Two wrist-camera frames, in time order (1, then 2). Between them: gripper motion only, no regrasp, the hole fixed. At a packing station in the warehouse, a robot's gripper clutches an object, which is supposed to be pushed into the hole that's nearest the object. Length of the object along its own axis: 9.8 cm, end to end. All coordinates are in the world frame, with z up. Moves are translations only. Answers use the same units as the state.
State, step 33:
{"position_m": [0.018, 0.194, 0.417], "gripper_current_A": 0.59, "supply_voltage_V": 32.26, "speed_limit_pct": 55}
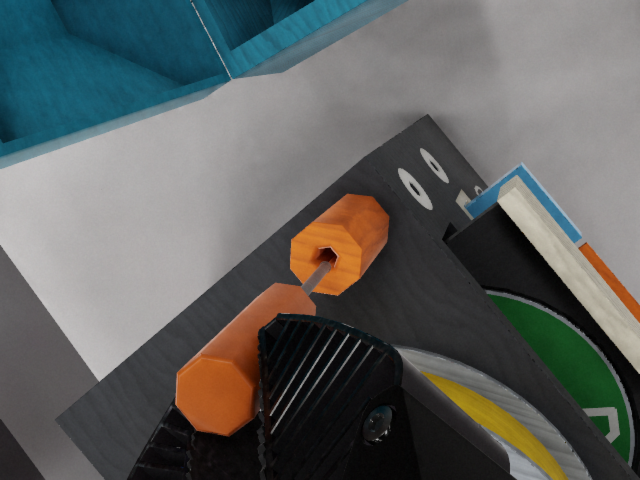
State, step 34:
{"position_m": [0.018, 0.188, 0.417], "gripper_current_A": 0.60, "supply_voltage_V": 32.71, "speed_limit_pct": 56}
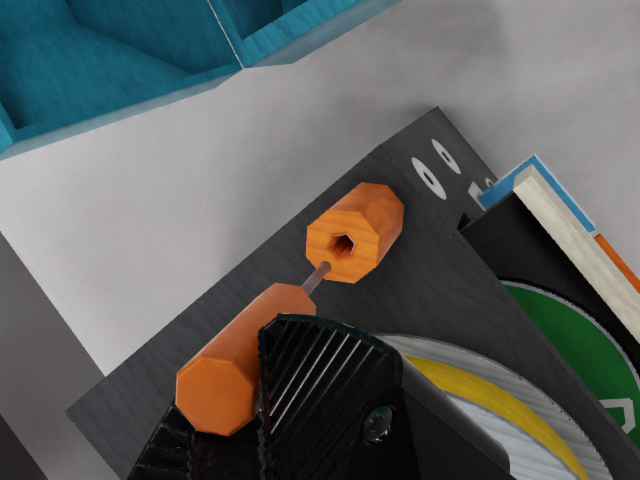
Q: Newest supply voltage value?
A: 32.71 V
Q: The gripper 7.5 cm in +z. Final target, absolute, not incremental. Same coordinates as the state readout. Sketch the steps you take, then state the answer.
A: Now at [0.018, 0.188, 0.417]
Move by [0.000, 0.000, 0.075]
x: 0.018 + 0.000 = 0.018
y: 0.188 + 0.000 = 0.188
z: 0.417 + 0.075 = 0.492
=> [0.018, 0.188, 0.492]
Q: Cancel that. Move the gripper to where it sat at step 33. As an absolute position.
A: [0.018, 0.194, 0.417]
